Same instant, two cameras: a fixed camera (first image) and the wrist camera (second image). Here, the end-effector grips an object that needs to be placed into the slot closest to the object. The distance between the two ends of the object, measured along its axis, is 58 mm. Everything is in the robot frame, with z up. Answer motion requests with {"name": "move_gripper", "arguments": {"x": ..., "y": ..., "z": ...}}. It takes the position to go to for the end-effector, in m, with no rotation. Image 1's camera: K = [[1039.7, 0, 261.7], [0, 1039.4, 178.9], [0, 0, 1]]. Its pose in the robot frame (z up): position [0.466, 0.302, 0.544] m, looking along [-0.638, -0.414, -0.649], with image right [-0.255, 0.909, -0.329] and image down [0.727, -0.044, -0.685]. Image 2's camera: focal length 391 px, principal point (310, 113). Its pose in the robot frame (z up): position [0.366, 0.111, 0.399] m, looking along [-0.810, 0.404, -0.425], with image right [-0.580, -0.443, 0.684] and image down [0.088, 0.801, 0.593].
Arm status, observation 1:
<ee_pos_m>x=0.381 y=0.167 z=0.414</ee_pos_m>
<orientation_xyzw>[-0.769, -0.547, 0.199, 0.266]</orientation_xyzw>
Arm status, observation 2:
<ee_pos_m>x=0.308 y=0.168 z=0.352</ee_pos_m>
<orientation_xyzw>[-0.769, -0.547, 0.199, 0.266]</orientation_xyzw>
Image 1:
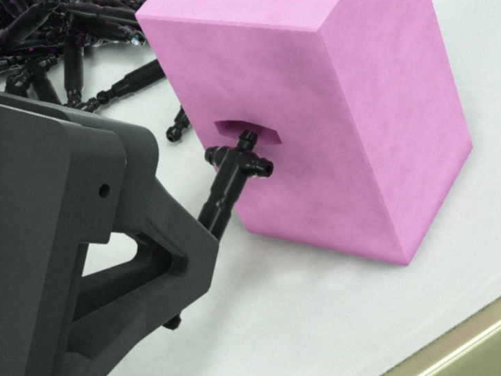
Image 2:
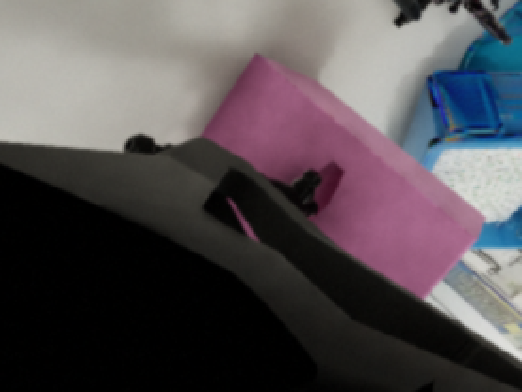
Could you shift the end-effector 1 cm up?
{"name": "move_gripper", "arguments": {"x": 0.308, "y": 0.168, "z": 0.362}}
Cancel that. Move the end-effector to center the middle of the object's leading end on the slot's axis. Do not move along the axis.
{"name": "move_gripper", "arguments": {"x": 0.307, "y": 0.165, "z": 0.350}}
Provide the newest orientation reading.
[-0.769, -0.547, 0.199, 0.266]
